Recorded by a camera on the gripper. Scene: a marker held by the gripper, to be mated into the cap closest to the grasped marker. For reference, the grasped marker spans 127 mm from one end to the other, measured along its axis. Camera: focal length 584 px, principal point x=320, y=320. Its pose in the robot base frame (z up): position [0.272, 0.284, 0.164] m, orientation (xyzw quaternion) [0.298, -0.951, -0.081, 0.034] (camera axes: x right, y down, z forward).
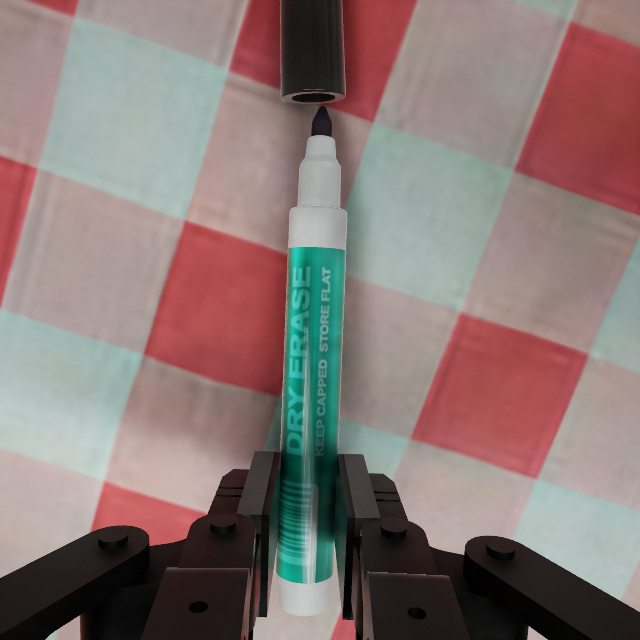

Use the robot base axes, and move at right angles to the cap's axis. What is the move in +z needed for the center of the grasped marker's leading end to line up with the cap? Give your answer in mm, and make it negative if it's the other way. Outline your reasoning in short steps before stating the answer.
Move right ≈ -2.3 mm, along [-0.81, -0.59, 0.02]
Move away from the camera ≈ 0.0 mm, along [-0.01, -0.01, -1.00]
z: -2.3 × 0.02 + 0.0 × -1.0 = 0.0 mm
So: 0.0

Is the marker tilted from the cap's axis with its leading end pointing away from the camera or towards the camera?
Away

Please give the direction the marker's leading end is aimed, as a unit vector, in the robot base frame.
[0.53, -0.83, -0.15]

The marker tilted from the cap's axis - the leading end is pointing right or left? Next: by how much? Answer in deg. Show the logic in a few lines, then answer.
Leading end at x=322, y=106
50 mm back along its center line: x=315, y=304
If it were straight, that would be at x=326, y=302
The difference has a component of 11.6 px left
At about 3.82 px/mm, that's 11.6 / 3.82 = 3.0 mm
Its back end leans asin(3.0 / 50) = 3° that way, so its leading end points right
So: Right, 3 deg

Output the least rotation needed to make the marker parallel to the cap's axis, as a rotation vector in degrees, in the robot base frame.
[-7, -5, 4]

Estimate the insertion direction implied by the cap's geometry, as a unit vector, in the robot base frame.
[0.59, -0.81, 0.00]

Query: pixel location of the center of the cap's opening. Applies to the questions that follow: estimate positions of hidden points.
x=313, y=97

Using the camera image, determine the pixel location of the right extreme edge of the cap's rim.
x=335, y=97

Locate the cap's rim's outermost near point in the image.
x=313, y=93

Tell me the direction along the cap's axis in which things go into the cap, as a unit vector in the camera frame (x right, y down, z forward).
[-0.02, -0.98, -0.17]

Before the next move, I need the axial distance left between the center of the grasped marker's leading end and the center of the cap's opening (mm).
2.2 mm

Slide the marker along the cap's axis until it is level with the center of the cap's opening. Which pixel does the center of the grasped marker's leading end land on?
x=322, y=97
